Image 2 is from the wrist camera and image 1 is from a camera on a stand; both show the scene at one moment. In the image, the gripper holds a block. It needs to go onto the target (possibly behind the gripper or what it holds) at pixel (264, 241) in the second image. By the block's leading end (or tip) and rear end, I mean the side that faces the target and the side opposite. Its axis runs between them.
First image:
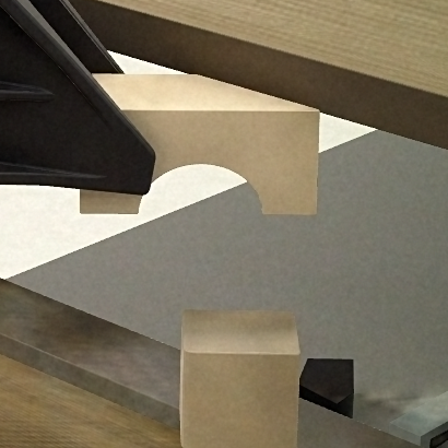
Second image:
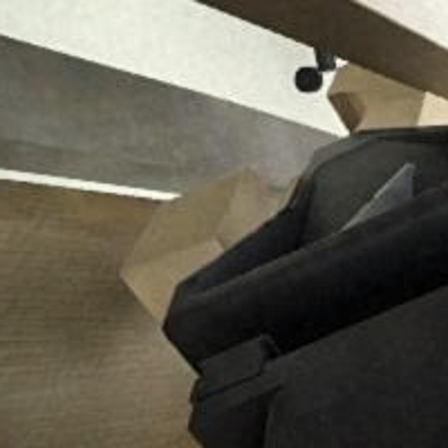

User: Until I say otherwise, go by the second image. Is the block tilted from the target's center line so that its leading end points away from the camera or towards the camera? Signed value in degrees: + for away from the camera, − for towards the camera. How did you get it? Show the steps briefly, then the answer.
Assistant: If it were straight, the block would be seen about 64° from end-on
It's seen about 64° from end-on
Its rear end leans 64 - 64 = 0°
Answer: 0
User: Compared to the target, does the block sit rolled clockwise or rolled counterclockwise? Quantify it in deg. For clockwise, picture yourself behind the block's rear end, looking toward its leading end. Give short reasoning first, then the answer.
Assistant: Across its leading end, its midline runs from (307, 136) to (372, 234)
Matched to the target, that would run from (307, 136) to (372, 234)
So it's rolled about 0°
Answer: 0°
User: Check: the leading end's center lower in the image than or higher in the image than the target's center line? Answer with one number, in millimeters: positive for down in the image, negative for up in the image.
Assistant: -5.9
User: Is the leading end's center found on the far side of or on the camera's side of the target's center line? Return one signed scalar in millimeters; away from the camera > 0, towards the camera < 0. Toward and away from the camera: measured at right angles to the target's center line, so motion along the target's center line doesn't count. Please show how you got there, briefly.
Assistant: The second image: leading end at (341, 186), target at (264, 241)
The first image: leading end at (196, 194), target at (239, 330)
Let g be the gap along the axis, d the offset away from the second image's camera, and s the offset downward in the second image
s ≈ -5.9 mm
In the second image it looks 19.6 mm out along the axis: 0.86 g + 0.52 d + 0.01 s = 19.6
In the first image it looks -12.6 mm across the axis (right is positive): 0.9 d - 0.45 s = -12.6
Solving: g = 33.1 mm, d = -17.0 mm
Answer: -17.0
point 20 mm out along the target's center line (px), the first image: (242, 260)
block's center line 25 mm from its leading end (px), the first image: (198, 105)
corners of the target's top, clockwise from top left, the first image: (180, 308), (294, 310), (301, 353), (182, 351)
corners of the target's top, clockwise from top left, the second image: (250, 163), (308, 244), (279, 324), (213, 238)
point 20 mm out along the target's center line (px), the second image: (332, 217)
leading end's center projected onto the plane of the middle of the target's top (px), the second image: (220, 231)
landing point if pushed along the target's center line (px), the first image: (193, 309)
